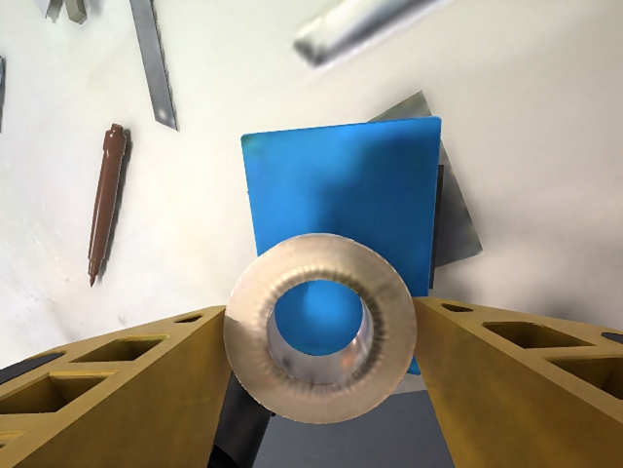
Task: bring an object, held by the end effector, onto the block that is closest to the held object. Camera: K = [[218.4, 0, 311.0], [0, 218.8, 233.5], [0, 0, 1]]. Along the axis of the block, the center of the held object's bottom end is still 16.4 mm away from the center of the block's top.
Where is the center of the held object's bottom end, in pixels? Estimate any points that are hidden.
(318, 313)
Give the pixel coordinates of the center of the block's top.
(337, 265)
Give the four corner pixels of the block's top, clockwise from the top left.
(238, 134), (450, 111), (422, 376), (270, 355)
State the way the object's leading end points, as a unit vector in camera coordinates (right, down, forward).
[0.00, -0.06, 1.00]
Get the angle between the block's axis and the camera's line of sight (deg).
26
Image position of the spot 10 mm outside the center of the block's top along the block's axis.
(334, 277)
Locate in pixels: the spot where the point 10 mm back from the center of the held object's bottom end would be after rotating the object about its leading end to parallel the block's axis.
(312, 334)
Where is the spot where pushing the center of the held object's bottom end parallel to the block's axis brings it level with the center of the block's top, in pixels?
(326, 287)
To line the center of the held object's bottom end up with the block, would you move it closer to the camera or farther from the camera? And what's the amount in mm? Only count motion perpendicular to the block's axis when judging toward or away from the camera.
10.9 mm closer
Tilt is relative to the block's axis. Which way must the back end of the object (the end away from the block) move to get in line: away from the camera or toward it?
Away from the camera
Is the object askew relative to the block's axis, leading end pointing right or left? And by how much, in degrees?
9° left
